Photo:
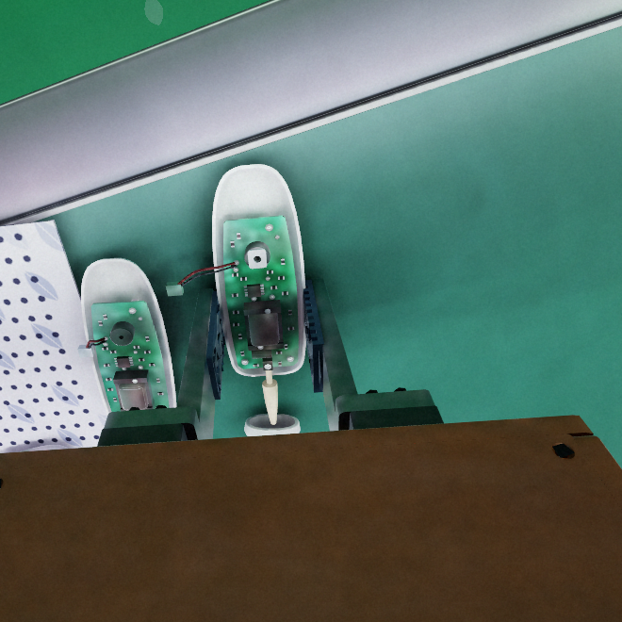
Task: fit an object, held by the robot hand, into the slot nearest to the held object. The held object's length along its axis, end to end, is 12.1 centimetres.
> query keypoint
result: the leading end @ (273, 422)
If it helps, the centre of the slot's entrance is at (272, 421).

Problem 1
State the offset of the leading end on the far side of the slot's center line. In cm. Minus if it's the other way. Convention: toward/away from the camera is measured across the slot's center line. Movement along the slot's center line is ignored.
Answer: -0.16
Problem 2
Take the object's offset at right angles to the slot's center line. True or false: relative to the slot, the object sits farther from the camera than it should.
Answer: False
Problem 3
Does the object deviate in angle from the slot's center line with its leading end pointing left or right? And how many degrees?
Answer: right, 5 degrees
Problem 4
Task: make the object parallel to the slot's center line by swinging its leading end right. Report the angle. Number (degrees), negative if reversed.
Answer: -5
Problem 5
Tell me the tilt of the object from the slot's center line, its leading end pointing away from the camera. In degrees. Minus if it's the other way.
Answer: 1
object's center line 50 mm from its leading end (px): (265, 336)
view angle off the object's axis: 46 degrees
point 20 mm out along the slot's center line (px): (272, 389)
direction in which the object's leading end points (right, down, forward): [0.10, 0.85, 0.52]
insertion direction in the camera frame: [0.02, 0.86, 0.52]
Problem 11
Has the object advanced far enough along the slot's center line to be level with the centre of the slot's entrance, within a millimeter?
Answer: yes
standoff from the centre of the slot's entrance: 0.07 cm
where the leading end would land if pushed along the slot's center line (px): (273, 423)
